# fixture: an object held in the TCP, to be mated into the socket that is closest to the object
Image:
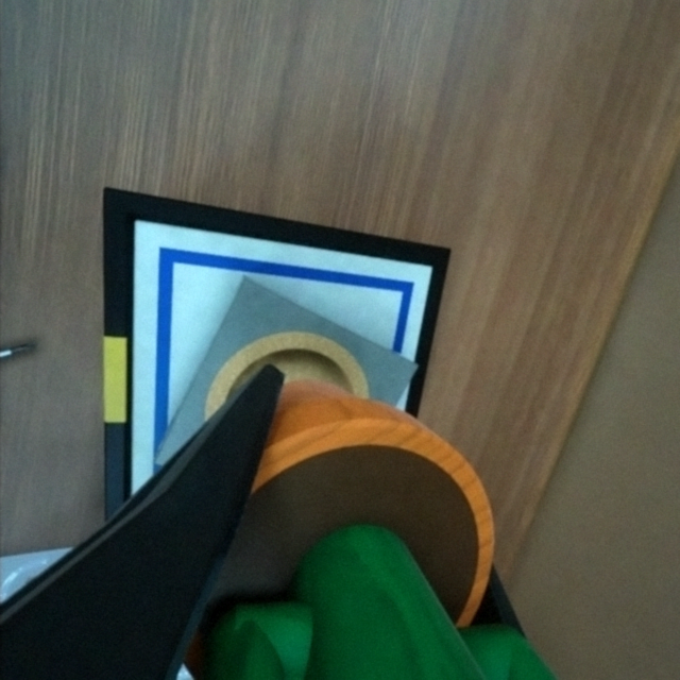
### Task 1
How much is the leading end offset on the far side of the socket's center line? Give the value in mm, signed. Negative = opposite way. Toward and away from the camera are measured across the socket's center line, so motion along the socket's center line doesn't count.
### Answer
1.2
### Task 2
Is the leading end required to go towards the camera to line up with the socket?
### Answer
yes
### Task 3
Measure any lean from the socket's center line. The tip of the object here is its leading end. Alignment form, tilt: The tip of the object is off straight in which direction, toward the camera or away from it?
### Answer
The tip is off straight by 7° away from the camera.
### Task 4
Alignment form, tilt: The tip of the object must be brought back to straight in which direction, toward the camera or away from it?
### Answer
The tip must be brought back 7° toward the camera.
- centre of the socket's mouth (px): (292, 411)
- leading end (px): (304, 444)
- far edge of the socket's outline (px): (310, 464)
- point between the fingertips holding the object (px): (363, 454)
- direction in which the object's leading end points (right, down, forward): [-0.25, -0.13, 0.96]
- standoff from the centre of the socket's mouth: 22.4 mm
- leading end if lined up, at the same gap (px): (302, 441)
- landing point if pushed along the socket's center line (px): (294, 414)
